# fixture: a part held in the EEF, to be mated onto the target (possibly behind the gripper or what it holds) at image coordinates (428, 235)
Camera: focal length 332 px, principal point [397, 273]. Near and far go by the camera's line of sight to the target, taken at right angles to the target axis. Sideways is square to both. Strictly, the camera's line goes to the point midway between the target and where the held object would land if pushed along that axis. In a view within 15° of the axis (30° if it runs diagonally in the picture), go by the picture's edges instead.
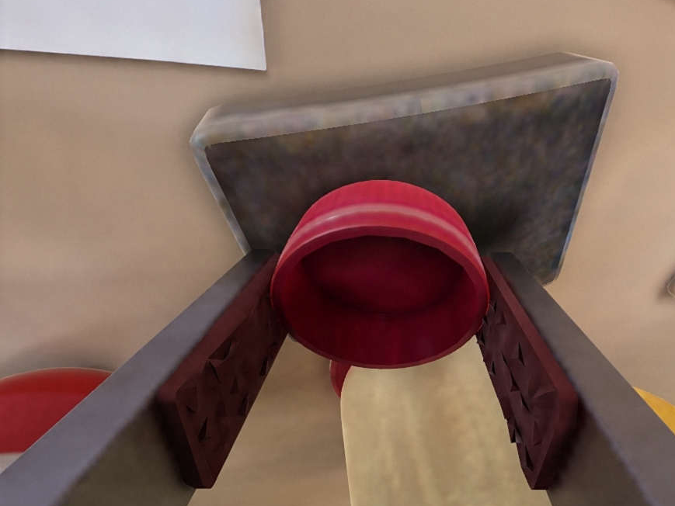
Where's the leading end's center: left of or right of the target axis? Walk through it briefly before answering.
Leading end at [383, 255], target at [428, 235]
Gap along the axis ≈ 7.0 mm
Pushed straight on, it lands at [378, 238]
Its miss has a component of 47.1 px left
Scale that way ≈ 4.03 px/mm
Offset = 47.1 / 4.03 = 11.7 mm
Answer: Left

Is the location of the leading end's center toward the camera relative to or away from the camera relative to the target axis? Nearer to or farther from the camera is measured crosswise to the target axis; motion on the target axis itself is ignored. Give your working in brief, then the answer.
Leading end at [383, 255], target at [428, 235]
Gap along the axis ≈ 7.0 mm
Pushed straight on, it lands at [378, 238]
Its miss has a component of 17.8 px toward the camera
Scale that way ≈ 3.24 px/mm
Offset = 17.8 / 3.24 = 5.5 mm
Answer: Toward

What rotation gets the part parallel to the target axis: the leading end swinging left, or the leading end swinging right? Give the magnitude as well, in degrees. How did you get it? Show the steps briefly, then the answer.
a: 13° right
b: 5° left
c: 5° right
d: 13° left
Leading end at [383, 255]
10 mm back along its center line: [382, 286]
If it were straight, that would be at [393, 283]
The difference has a component of 11.2 px left
At about 4.82 px/mm, that's 11.2 / 4.82 = 2.3 mm
Its back end leans asin(2.3 / 10) = 13° that way, so its leading end points right
Answer: d
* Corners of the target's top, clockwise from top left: [182, 137], [629, 62], [558, 287], [292, 351]
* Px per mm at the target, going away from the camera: 3.1
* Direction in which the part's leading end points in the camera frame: [0.01, -0.69, 0.73]
